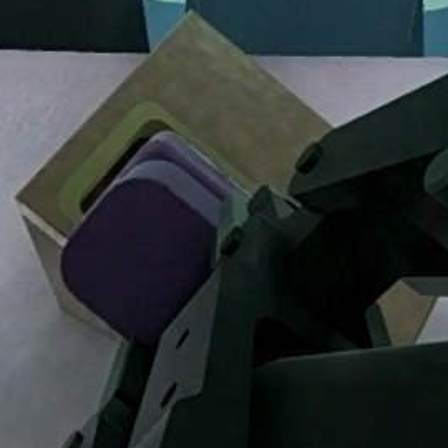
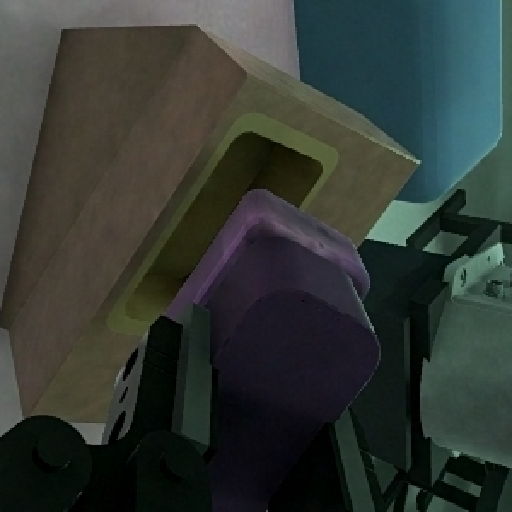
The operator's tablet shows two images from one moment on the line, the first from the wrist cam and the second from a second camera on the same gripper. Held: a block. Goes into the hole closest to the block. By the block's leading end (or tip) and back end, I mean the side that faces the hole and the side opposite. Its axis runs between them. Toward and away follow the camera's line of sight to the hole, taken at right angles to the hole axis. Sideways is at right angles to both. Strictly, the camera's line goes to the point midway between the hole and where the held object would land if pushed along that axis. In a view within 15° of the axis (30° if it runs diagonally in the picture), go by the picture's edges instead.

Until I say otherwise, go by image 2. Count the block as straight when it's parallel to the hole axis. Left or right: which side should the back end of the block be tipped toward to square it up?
Right

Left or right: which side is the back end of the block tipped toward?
Left

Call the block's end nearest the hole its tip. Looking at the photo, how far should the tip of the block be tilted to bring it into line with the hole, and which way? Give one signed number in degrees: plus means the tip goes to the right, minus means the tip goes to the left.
-13°

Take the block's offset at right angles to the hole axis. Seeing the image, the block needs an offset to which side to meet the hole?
The right

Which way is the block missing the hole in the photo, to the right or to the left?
It's missing it to the left.

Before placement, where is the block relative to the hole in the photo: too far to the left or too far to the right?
It's too far to the left.

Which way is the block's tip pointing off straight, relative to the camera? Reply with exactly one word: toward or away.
away

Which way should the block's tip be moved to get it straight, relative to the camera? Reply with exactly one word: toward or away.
toward

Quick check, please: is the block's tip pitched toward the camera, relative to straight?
No
